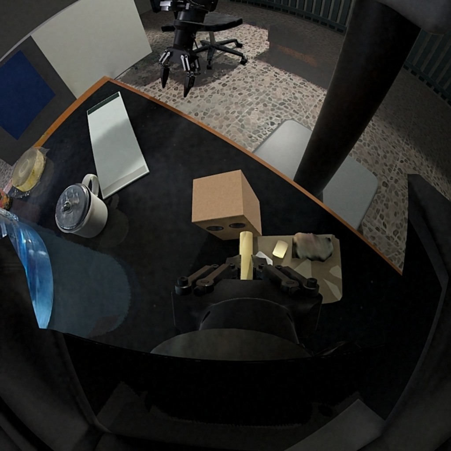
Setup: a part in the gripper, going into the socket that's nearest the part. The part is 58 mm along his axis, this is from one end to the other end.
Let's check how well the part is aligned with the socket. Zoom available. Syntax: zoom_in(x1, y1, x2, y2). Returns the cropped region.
zoom_in(200, 190, 300, 290)
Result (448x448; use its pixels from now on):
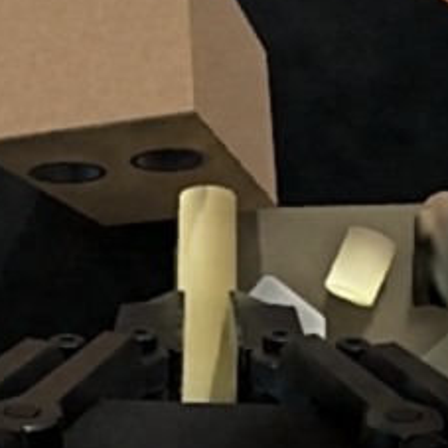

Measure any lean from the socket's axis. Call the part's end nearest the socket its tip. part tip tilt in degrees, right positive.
3

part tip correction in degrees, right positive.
-3

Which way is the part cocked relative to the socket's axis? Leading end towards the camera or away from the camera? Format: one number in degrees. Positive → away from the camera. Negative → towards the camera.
7

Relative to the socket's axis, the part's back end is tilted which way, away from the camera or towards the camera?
Towards

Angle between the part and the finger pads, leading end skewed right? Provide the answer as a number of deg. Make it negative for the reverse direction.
0

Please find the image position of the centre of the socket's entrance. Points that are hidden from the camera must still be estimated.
(170, 160)

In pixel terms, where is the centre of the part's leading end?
(207, 196)

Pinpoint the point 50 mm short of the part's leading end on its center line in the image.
(205, 394)

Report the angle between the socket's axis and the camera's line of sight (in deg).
73°

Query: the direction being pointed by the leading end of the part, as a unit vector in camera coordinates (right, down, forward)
[0.04, -0.91, 0.40]

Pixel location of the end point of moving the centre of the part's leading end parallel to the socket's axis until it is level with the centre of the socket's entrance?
(205, 159)
